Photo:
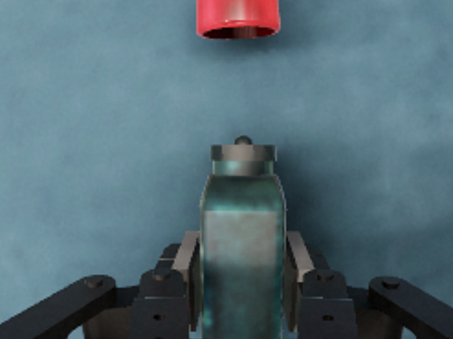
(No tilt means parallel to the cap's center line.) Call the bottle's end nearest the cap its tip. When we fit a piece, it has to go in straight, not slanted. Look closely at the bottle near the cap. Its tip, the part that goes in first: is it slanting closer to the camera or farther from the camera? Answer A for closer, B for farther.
B

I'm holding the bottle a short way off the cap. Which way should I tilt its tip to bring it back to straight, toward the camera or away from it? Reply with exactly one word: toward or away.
toward

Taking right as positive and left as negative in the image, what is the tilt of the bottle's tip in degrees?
3°

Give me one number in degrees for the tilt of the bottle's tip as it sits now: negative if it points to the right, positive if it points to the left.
-3°
